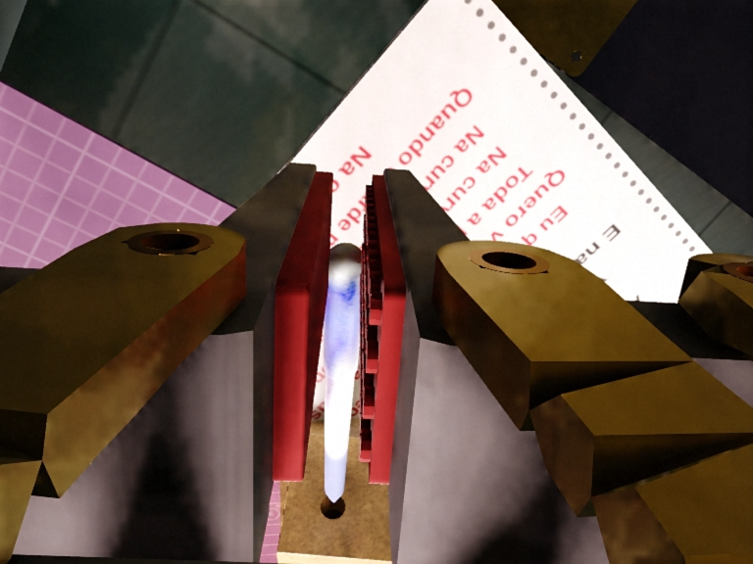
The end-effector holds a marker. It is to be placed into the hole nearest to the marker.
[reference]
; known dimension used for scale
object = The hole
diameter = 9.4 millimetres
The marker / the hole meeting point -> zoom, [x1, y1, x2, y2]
[280, 430, 380, 530]
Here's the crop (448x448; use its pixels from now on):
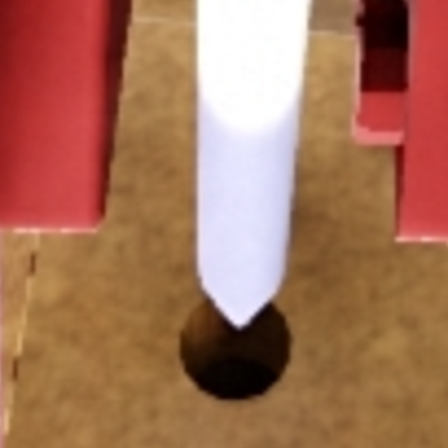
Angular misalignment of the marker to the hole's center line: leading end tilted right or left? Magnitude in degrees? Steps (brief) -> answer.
Leading end at (239, 316)
50 mm back along its center line: (249, 108)
If it were straight, that would be at (238, 18)
The difference has a component of 10.2 px right
At about 14.39 px/mm, that's 10.2 / 14.39 = 0.7 mm
Its back end leans asin(0.7 / 50) = 1° that way, so its leading end points left
Answer: Left, 1 degree
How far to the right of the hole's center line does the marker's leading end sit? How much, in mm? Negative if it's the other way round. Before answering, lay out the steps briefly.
Leading end at (239, 316), hole at (235, 344)
Gap along the axis ≈ 2.7 mm
Pushed straight in, it lands at (239, 329)
Its miss has a component of 3.8 px right
Scale that way ≈ 11.93 px/mm
Offset = 3.8 / 11.93 = 0.3 mm
Answer: 0.3
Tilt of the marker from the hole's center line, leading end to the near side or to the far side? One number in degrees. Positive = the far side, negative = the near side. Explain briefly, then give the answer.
Leading end at (239, 316)
50 mm back along its center line: (249, 108)
If it were straight, that would be at (238, 18)
The difference has a component of 87.2 px to the near side
At about 13.08 px/mm, that's 87.2 / 13.08 = 6.7 mm
Its back end leans asin(6.7 / 50) = 8° that way, so its leading end points to the far side
Answer: 8
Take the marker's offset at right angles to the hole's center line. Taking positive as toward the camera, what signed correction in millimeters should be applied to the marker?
+1.3 mm
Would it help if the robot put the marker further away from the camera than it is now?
No
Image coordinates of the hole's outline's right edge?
(292, 343)
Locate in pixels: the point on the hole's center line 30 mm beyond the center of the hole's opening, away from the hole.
(234, 182)
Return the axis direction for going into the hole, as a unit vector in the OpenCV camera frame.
[-0.05, 0.68, 0.73]
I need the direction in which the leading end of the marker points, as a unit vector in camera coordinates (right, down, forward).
[-0.07, 0.57, 0.82]
